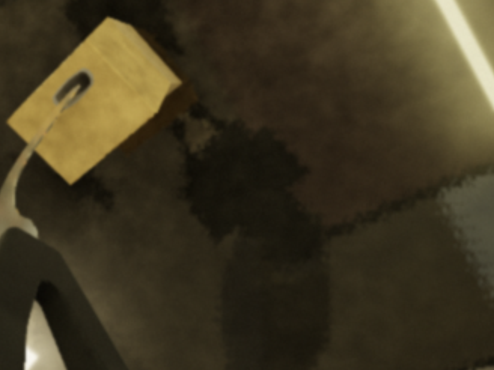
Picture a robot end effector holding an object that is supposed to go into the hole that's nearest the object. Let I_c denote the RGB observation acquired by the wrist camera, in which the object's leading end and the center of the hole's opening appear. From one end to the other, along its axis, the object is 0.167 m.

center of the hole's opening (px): [73, 89]
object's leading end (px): [72, 91]
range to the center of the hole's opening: 25.9 cm
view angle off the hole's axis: 26°
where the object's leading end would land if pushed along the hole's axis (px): [73, 90]
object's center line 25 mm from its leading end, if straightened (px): [53, 114]
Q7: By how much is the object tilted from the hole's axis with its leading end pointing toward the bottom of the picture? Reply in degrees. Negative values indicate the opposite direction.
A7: 4
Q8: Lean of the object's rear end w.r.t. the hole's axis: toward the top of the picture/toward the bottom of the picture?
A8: up
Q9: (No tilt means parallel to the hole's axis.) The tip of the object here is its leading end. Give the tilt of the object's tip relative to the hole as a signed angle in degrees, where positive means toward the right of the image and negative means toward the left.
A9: -7°
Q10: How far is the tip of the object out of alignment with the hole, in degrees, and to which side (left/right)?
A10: 7 degrees, left
